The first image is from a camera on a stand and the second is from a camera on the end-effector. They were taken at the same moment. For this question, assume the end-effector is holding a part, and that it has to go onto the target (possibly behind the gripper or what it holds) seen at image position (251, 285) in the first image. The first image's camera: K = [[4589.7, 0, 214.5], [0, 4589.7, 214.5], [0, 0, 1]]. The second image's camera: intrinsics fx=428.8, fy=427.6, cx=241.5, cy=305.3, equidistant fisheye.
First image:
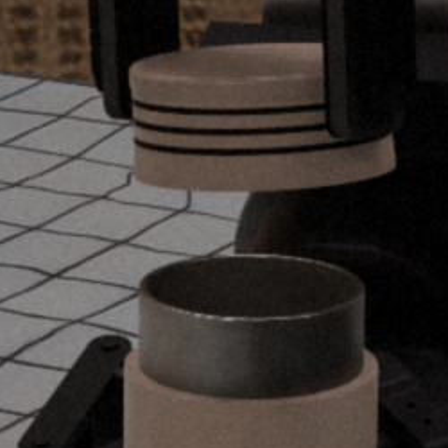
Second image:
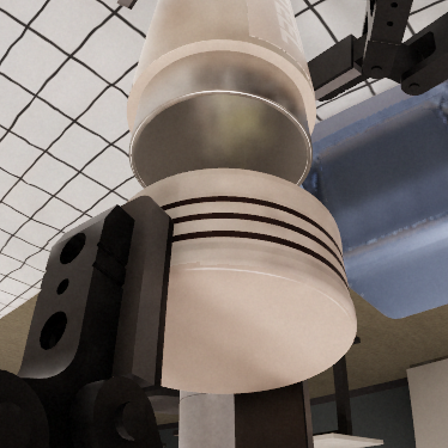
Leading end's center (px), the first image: [264, 170]
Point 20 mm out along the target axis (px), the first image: [252, 206]
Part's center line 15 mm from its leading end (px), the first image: [261, 108]
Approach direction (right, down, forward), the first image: [0.00, 0.96, 0.28]
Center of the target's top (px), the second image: [220, 163]
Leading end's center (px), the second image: [223, 259]
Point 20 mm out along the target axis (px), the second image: [220, 216]
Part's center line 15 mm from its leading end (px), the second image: [223, 306]
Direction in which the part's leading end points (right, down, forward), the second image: [-0.02, -0.84, 0.54]
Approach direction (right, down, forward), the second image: [-0.02, -0.91, 0.42]
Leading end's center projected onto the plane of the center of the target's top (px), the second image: [223, 175]
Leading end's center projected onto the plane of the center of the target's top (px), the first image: [263, 291]
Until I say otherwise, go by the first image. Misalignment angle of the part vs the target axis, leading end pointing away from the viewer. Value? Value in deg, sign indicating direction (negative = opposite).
-7
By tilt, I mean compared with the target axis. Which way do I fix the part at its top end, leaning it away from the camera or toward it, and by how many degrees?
Toward the camera, 7°
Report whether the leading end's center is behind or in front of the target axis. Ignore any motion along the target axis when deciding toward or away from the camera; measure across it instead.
In front
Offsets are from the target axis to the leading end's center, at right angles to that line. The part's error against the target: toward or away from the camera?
Toward
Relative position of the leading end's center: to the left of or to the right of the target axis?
Right
